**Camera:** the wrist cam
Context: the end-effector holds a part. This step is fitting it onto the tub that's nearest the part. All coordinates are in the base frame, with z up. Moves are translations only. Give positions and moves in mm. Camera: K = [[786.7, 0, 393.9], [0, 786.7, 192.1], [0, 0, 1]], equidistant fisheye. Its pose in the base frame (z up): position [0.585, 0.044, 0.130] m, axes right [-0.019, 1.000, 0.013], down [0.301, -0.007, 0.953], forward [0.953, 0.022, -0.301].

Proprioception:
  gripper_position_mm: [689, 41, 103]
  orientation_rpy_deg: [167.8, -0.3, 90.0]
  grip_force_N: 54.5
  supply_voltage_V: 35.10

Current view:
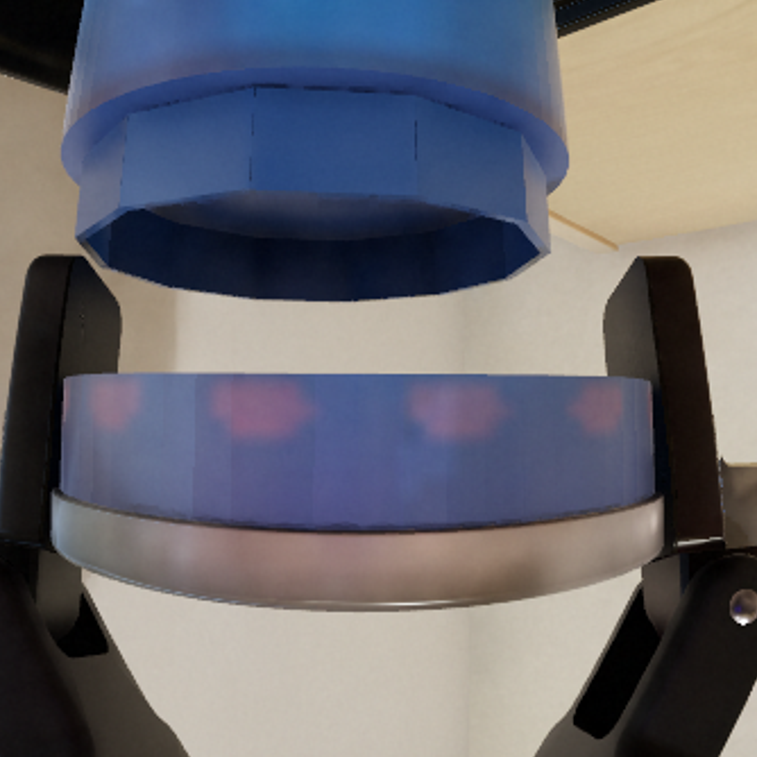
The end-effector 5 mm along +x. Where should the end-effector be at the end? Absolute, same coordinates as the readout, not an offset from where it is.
[694, 41, 103]
